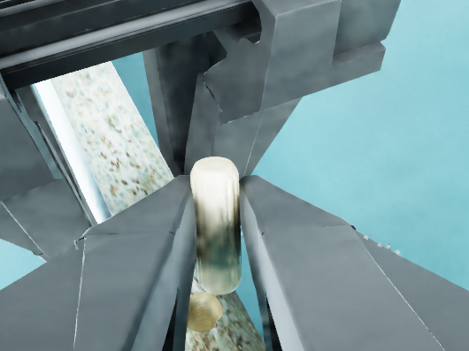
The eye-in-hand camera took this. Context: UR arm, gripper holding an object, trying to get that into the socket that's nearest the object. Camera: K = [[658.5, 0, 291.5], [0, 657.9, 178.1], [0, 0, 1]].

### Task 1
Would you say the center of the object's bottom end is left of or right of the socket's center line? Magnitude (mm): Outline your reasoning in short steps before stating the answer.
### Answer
Leading end at (220, 285), socket at (202, 311)
Gap along the axis ≈ 8.7 mm
Pushed straight in, it lands at (221, 307)
Its miss has a component of 19.5 px right
Scale that way ≈ 5.28 px/mm
Offset = 19.5 / 5.28 = 3.7 mm
Final answer: right, 3.7 mm

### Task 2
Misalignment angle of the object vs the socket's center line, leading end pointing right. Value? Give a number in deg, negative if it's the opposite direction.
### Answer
0

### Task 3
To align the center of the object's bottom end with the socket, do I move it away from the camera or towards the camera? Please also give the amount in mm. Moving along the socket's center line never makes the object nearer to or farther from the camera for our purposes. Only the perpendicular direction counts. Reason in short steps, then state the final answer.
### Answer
Leading end at (220, 285), socket at (202, 311)
Gap along the axis ≈ 8.7 mm
Pushed straight in, it lands at (221, 307)
Its miss has a component of 2.2 px away from the camera
Scale that way ≈ 4.76 px/mm
Offset = 2.2 / 4.76 = 0.5 mm
Final answer: towards, 0.5 mm

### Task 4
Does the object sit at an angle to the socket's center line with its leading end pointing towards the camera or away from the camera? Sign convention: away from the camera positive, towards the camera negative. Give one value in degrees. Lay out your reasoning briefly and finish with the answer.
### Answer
Leading end at (220, 285)
20 mm back along its center line: (215, 188)
If it were straight, that would be at (218, 224)
The difference has a component of 42.3 px away from the camera
At about 5.03 px/mm, that's 42.3 / 5.03 = 8.4 mm
Its top leans asin(8.4 / 20) = 25° that way, so its leading end points towards the camera
Final answer: -25
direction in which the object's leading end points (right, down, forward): [-0.01, 0.89, 0.46]
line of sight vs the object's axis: 53 degrees
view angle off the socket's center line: 26 degrees
